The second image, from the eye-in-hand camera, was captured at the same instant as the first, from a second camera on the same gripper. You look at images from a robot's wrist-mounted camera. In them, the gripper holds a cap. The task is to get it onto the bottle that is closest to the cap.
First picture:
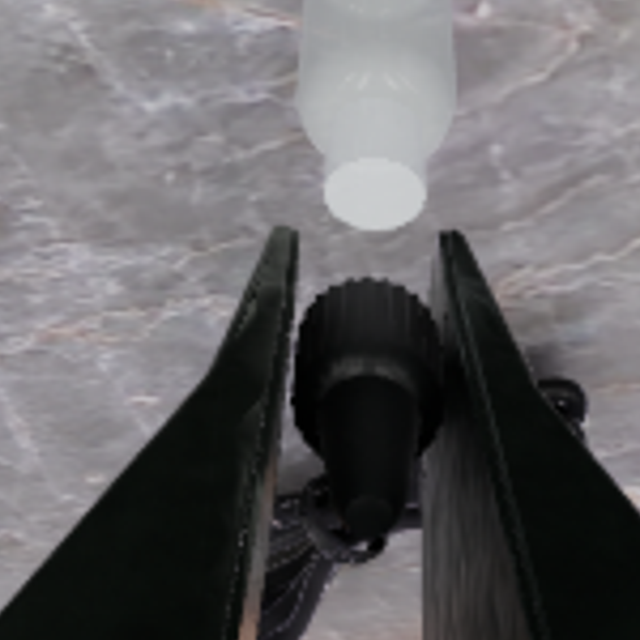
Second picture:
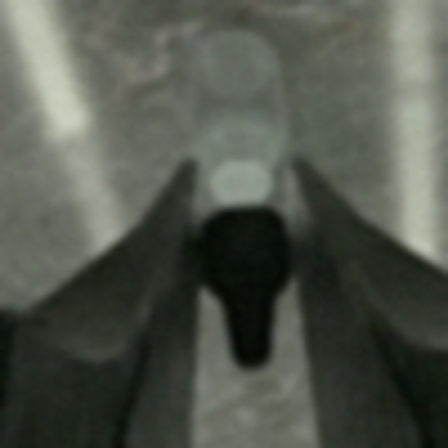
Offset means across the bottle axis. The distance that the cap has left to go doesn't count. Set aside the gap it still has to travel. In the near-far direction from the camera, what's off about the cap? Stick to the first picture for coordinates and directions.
It's too far from the camera.
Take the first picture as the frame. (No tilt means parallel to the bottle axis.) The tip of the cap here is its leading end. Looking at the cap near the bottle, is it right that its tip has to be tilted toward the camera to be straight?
Yes
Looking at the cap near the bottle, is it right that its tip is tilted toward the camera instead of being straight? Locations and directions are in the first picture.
No
